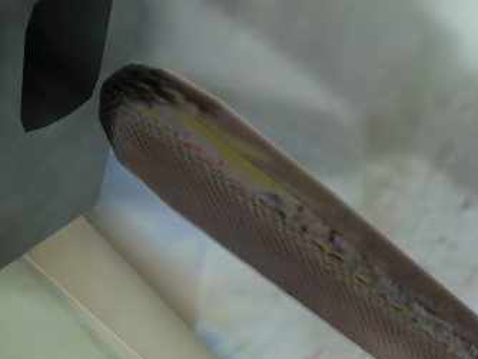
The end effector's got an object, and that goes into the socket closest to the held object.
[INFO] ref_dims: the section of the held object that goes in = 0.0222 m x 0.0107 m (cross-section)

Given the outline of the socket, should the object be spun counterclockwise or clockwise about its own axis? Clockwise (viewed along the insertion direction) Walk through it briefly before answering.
Across its leading end, its midline runs from [95, 108] to [134, 82]
Matched to the socket, that would run from [96, 106] to [134, 84]
So it's rolled about 8° counterclockwise
Answer: Clockwise
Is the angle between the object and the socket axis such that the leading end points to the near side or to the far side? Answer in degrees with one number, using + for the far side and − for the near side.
0
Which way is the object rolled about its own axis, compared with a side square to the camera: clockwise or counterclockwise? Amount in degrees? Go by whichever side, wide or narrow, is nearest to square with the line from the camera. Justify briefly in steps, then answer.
Across its leading end, its midline runs from [95, 108] to [134, 82]
Square to the camera, that would run from [98, 114] to [132, 75]
So it's rolled about 31° clockwise
Answer: Clockwise, 31°
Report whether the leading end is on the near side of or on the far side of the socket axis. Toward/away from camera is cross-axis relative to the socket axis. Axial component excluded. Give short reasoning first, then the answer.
Leading end at [115, 94], socket at [66, 57]
Gap along the axis ≈ 5.4 mm
Pushed straight in, it lands at [79, 65]
Its miss has a component of 14.4 px to the far side
Scale that way ≈ 3.81 px/mm
Offset = 14.4 / 3.81 = 3.8 mm
Answer: Far side
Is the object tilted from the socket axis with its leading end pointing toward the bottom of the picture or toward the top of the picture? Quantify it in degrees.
Down, 1°
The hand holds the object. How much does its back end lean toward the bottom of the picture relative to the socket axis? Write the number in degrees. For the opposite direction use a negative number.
-1
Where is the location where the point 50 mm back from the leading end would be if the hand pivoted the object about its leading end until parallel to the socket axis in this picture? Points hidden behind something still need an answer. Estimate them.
[390, 321]
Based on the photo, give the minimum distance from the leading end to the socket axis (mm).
3.8 mm
